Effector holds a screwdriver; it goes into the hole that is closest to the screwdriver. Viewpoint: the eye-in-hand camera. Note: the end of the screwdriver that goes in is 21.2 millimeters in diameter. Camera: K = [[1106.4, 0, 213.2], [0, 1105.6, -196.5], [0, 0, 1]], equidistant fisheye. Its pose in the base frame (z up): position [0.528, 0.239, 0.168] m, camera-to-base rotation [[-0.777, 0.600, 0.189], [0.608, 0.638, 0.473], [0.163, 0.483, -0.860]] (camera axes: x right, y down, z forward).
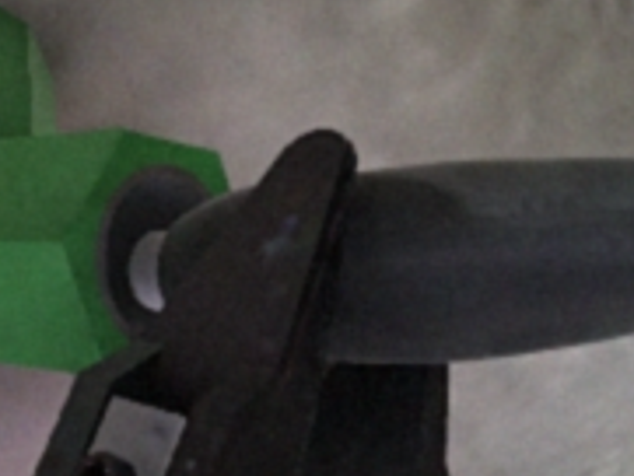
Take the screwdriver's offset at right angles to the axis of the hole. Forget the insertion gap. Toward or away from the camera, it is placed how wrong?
Too much toward the camera
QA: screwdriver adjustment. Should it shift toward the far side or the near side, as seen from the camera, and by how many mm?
Far side, 3.6 mm
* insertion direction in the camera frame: [-0.75, 0.27, 0.60]
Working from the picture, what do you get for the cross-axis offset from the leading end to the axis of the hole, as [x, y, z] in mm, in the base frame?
[-1.5, 2.6, -2.6]
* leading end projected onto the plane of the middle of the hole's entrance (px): (147, 270)
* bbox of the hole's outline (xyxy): [104, 175, 222, 341]
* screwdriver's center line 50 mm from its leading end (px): (508, 257)
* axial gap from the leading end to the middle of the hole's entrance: 1.2 mm
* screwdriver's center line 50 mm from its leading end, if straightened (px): (508, 259)
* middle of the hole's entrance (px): (166, 258)
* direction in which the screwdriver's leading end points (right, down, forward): [-0.75, 0.28, 0.60]
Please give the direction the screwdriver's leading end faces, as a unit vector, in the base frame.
[0.86, 0.00, -0.50]
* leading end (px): (154, 270)
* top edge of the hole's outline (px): (166, 175)
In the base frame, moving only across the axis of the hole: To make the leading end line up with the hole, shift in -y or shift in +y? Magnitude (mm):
+y, 2.6 mm
